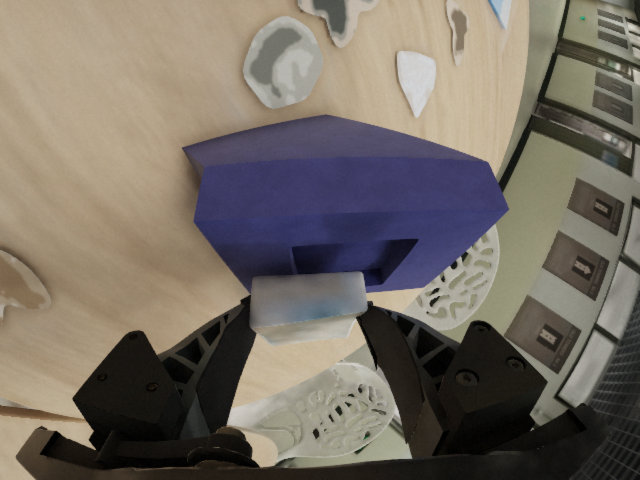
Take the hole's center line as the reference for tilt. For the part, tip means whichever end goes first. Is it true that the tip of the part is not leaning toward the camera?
Yes
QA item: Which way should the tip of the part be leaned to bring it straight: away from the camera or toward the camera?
The tip should be leaned 6° toward the camera.
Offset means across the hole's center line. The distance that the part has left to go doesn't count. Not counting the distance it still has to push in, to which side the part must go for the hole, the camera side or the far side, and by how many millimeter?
To the camera side, 16.8 mm.
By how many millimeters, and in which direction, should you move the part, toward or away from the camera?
16.8 mm toward the camera
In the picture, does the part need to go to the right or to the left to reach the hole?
It needs to go to the right.
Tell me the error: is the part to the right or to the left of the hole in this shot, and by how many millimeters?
To the left, 21.1 millimeters
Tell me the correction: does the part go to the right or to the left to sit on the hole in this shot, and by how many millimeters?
To the right, 21.1 millimeters
